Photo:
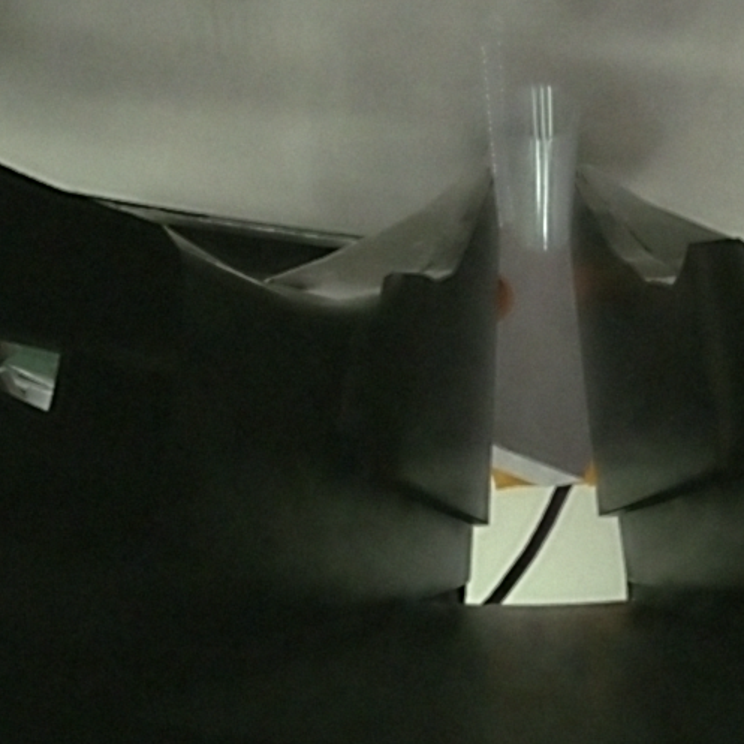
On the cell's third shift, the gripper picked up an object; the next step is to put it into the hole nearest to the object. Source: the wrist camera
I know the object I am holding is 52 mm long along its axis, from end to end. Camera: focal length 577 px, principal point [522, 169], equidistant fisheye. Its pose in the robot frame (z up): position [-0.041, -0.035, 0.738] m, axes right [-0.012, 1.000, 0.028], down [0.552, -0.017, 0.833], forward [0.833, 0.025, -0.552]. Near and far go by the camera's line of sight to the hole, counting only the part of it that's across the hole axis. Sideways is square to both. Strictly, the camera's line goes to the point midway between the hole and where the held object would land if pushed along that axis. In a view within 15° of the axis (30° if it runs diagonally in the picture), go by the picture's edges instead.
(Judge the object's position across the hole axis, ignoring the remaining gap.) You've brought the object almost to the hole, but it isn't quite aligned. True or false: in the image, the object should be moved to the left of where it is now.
True

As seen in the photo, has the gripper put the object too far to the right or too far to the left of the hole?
It has put it too far to the right.

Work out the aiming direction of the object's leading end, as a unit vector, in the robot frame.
[1.00, 0.04, 0.05]

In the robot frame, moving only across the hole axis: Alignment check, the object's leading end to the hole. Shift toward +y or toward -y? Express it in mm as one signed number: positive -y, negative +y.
7.4

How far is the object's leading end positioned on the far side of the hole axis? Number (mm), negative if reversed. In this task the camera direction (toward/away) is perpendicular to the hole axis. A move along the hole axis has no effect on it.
7.3

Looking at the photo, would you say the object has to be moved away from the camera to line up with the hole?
No

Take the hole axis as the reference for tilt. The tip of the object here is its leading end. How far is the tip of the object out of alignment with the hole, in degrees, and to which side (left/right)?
15 degrees, right

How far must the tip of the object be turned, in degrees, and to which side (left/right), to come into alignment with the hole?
15 degrees, left

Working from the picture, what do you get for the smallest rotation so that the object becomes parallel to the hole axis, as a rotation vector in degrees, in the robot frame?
[1, 3, -15]

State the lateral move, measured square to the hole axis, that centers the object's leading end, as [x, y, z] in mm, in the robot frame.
[-1.7, -7.4, 4.5]

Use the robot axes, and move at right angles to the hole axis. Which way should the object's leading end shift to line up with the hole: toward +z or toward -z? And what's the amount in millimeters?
+z, 4.5 mm
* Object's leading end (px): [535, 224]
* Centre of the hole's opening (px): [476, 292]
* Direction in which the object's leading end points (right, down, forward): [0.03, 0.59, 0.81]
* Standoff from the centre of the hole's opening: 29.1 mm
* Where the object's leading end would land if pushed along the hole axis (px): [506, 278]
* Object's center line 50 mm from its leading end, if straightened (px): [624, 58]
